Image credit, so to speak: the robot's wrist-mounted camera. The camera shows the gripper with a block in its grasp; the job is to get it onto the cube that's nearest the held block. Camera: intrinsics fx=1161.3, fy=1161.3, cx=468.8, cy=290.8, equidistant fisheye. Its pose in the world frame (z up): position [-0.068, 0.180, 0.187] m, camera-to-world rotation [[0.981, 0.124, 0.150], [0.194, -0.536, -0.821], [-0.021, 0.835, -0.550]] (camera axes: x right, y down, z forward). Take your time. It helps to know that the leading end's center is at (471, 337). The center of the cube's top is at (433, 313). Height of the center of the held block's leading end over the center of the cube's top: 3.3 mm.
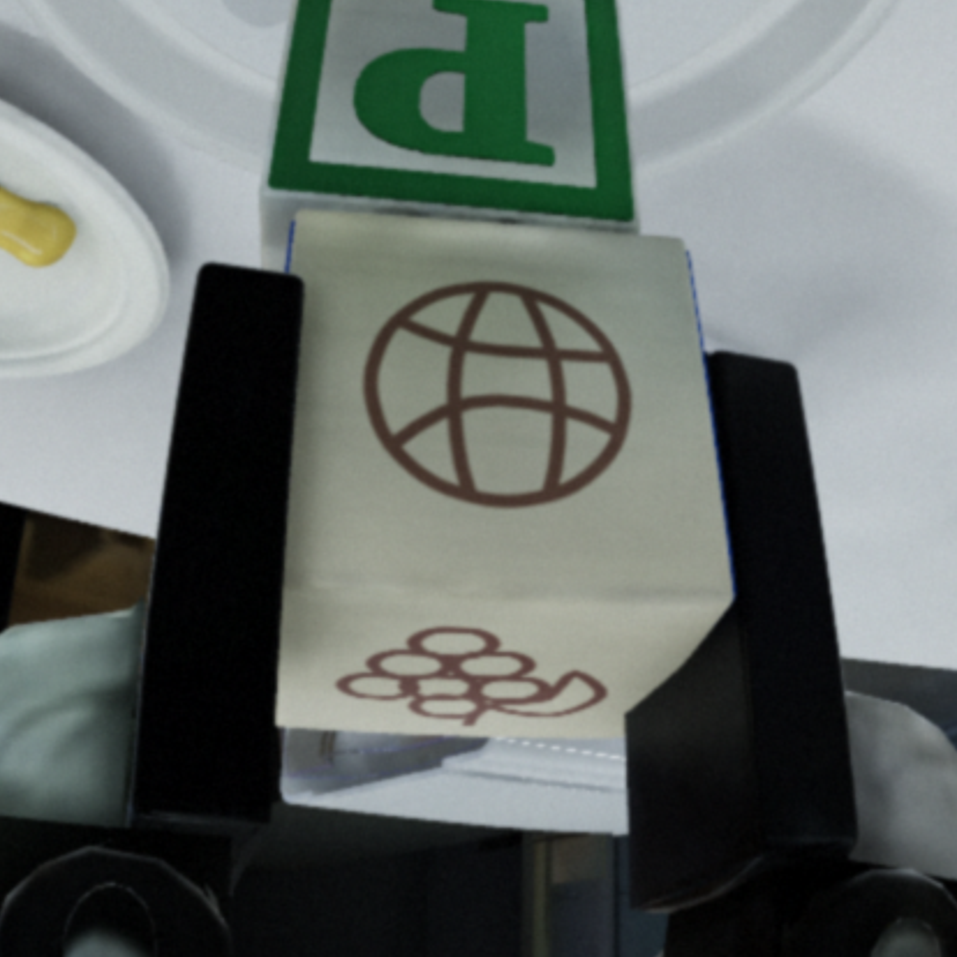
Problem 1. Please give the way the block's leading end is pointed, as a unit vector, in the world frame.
[0.00, -0.09, -1.00]

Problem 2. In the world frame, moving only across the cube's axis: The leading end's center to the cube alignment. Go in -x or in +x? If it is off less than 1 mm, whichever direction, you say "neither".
-x

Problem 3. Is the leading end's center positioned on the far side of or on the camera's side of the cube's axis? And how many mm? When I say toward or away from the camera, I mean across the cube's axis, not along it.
1.8 mm to the camera's side

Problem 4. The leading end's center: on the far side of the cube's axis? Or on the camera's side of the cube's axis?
Camera's side

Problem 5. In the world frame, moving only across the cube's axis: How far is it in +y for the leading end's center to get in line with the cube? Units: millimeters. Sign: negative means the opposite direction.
-2.3

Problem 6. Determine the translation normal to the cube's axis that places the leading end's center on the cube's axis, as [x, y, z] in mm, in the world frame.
[-2.9, -2.3, 0.0]

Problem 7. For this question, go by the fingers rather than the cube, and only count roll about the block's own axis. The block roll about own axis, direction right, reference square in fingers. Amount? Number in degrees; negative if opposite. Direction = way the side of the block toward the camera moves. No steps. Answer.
-8

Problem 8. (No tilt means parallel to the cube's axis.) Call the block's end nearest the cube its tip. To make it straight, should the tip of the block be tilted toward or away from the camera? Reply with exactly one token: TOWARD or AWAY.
TOWARD

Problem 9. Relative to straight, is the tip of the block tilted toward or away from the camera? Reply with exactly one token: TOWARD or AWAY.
AWAY

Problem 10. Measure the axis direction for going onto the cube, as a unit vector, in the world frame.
[0.00, 0.00, -1.00]

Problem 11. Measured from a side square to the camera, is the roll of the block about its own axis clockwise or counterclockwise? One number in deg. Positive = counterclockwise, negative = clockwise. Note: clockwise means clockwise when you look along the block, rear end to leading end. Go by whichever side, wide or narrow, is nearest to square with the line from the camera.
-7

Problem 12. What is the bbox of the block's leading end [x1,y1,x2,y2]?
[292, 203, 690, 438]

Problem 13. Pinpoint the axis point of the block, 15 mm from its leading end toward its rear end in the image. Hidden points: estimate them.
(472, 498)

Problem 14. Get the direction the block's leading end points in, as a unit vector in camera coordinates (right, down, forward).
[0.00, -0.78, 0.62]

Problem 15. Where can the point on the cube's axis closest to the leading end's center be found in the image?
(431, 347)

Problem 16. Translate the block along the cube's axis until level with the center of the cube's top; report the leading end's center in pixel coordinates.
(472, 303)
